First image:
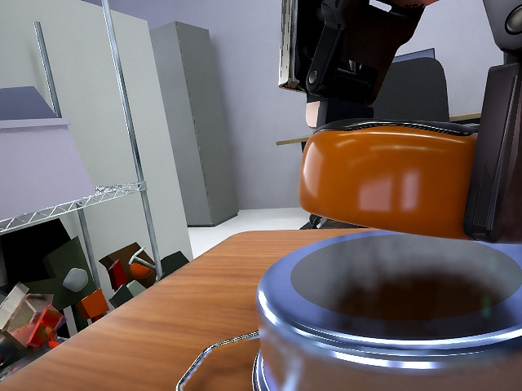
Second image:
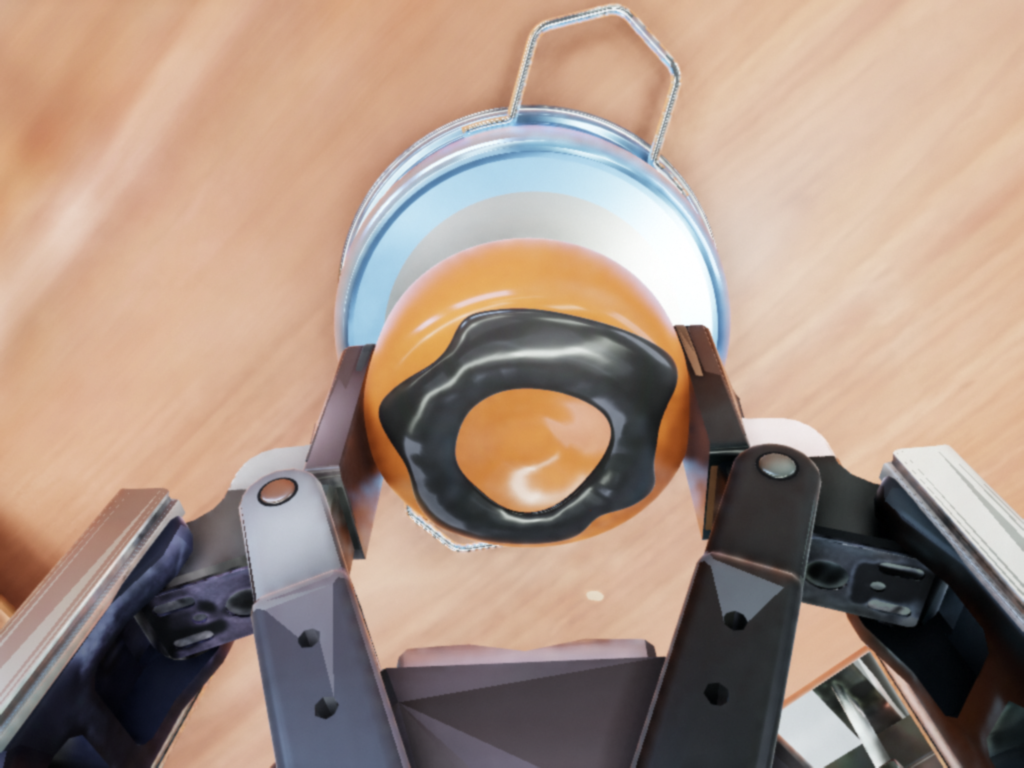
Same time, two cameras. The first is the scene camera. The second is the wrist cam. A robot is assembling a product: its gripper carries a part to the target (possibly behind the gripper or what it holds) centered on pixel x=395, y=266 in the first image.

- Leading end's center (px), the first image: (394, 221)
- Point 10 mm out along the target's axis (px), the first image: (392, 235)
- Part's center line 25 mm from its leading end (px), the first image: (406, 138)
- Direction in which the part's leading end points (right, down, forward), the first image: [-0.12, 0.99, 0.08]
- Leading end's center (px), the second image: (527, 367)
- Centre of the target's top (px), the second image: (532, 344)
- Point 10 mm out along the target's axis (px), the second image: (533, 358)
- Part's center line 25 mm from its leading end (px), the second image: (528, 449)
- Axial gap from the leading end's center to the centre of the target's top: 15 mm
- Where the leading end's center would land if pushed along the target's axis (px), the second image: (526, 345)
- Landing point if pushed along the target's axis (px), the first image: (399, 267)

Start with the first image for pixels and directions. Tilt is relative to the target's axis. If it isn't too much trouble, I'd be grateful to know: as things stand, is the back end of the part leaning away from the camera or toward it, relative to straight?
Away

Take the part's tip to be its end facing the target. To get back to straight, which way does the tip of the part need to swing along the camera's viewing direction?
Away from the camera

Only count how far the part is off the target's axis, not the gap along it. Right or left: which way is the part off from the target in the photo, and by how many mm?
Right, 1 mm

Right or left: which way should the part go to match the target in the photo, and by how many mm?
Left, 1 mm

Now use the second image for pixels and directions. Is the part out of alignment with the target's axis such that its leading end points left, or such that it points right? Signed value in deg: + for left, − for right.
-2
